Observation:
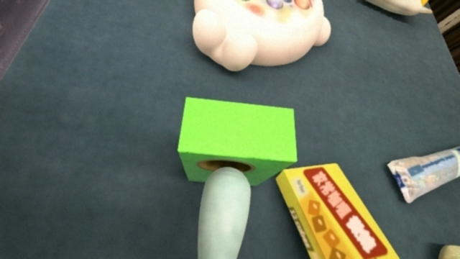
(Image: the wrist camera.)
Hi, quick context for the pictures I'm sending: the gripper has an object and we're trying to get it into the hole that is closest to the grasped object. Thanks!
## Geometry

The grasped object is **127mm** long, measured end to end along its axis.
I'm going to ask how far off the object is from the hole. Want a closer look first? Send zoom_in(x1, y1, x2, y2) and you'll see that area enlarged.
zoom_in(140, 109, 290, 259)
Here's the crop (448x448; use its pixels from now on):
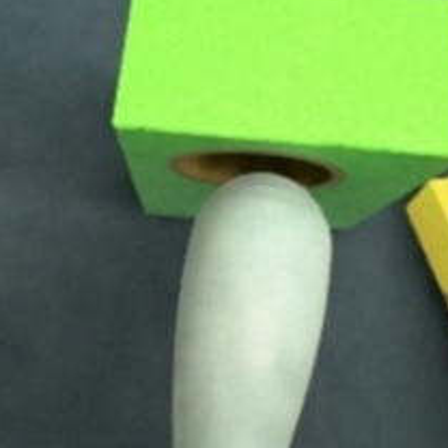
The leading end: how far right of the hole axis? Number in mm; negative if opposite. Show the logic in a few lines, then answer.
Leading end at (271, 176), hole at (257, 172)
Gap along the axis ≈ 0.7 mm
Pushed straight in, it lands at (271, 173)
Its miss has a component of 14.6 px right
Scale that way ≈ 4.16 px/mm
Offset = 14.6 / 4.16 = 3.5 mm
Answer: +3.5
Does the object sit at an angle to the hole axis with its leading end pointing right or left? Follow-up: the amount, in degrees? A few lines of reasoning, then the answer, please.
Leading end at (271, 176)
50 mm back along its center line: (234, 412)
If it were straight, that would be at (258, 413)
The difference has a component of 24.1 px left
At about 4.9 px/mm, that's 24.1 / 4.9 = 4.9 mm
Its back end leans asin(4.9 / 50) = 6° that way, so its leading end points right
Answer: 6° right
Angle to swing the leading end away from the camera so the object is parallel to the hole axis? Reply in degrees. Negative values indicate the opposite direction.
-8
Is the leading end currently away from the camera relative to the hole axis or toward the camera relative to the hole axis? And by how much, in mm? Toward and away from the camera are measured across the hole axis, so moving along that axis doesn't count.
Hard to tell from this view: probably between 6.0 mm toward and 4.0 mm away. A closer look or another angle would help.
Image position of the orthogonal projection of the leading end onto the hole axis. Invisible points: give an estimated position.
(256, 175)
